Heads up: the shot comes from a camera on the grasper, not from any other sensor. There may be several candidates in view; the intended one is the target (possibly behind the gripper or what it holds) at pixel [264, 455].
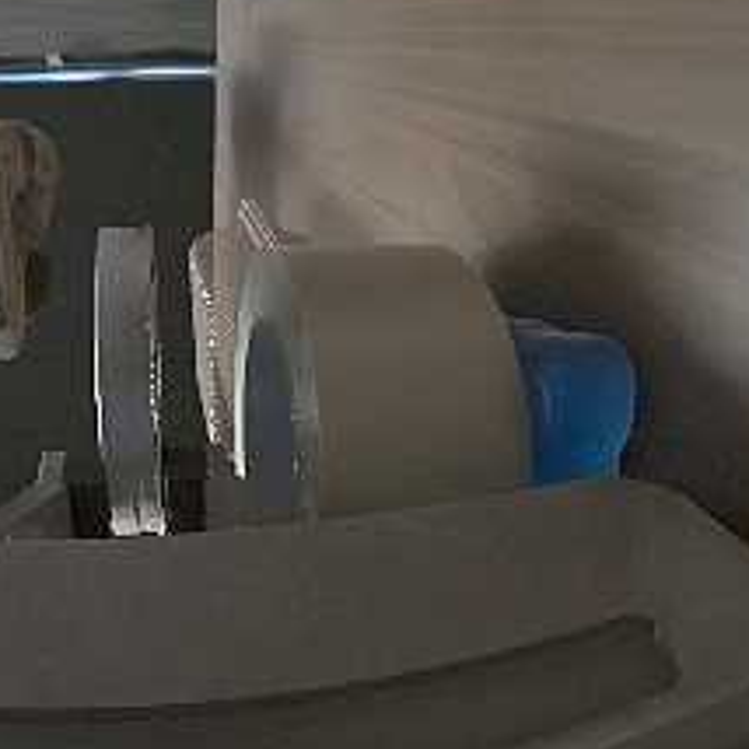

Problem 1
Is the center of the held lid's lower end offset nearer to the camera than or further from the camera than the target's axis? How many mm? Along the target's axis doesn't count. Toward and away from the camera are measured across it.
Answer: Hard to tell from this view: probably between 10.0 mm nearer and 12.0 mm further. A closer look or another angle would help.
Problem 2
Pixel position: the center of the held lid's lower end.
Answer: (156, 379)
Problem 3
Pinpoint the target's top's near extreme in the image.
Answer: (318, 469)
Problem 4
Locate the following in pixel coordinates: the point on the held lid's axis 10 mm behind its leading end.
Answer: (120, 381)
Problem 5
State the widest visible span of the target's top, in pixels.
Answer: 422 px
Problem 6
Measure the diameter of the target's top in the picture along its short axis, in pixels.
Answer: 82 px
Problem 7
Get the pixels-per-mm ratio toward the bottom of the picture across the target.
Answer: 3.6
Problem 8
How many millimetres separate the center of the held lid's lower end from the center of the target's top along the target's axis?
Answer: 28.9 mm
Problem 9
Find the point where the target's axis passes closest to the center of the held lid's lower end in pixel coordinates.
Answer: (159, 460)
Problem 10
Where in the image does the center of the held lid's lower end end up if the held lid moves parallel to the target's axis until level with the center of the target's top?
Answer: (260, 375)
